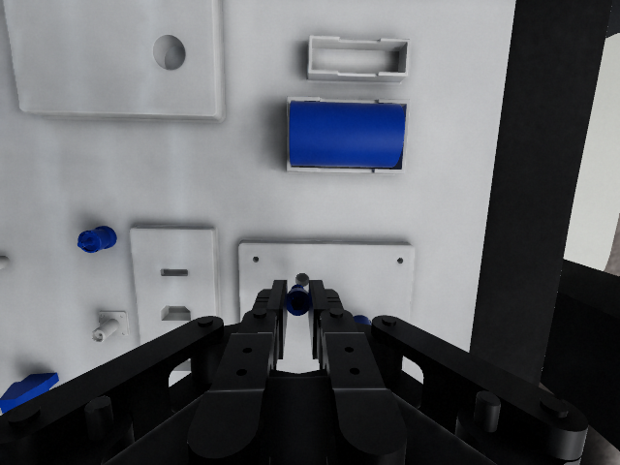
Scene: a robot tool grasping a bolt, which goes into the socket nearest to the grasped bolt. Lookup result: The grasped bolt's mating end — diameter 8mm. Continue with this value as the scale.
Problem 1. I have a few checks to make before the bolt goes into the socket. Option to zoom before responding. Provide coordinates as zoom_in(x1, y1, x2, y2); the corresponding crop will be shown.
zoom_in(240, 230, 340, 330)
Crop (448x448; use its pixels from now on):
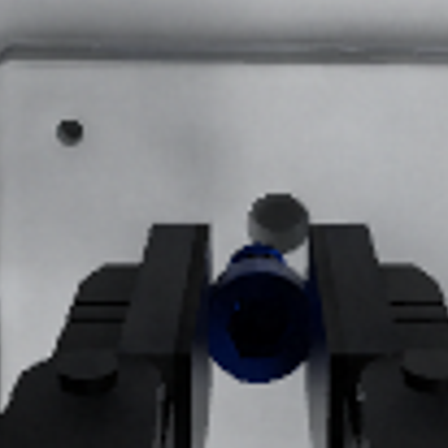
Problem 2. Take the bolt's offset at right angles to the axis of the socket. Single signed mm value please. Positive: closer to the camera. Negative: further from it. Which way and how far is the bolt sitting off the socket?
-1.8
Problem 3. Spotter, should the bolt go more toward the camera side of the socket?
Yes
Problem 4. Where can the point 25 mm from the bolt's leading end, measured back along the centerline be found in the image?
(259, 320)
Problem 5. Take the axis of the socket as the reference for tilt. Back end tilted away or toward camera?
toward
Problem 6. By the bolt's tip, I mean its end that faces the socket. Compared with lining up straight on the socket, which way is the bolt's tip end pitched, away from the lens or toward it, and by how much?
Away from the lens, 9.8°
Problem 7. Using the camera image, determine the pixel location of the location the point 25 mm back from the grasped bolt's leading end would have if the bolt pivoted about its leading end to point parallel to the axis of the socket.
(254, 357)
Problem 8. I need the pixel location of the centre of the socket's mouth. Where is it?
(277, 224)
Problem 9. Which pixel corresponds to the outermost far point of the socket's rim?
(277, 254)
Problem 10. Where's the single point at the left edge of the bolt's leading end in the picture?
(225, 273)
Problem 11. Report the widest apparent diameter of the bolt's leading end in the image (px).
63 px
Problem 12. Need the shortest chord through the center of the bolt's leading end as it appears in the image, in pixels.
60 px
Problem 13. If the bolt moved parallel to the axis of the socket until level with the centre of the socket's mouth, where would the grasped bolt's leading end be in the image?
(258, 236)
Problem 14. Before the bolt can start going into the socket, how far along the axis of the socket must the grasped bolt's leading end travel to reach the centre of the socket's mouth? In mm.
13.5 mm
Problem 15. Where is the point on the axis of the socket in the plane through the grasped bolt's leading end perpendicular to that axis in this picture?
(278, 260)
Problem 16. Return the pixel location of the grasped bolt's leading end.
(256, 273)
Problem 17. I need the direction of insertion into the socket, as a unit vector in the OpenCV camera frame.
[-0.03, -0.19, 0.98]
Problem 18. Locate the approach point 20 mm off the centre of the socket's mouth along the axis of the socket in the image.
(278, 279)
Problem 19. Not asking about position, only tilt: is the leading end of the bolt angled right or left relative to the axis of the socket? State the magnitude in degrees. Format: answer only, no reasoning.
Left, 1.3°
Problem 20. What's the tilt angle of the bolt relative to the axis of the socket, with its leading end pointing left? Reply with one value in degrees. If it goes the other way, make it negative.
1.3
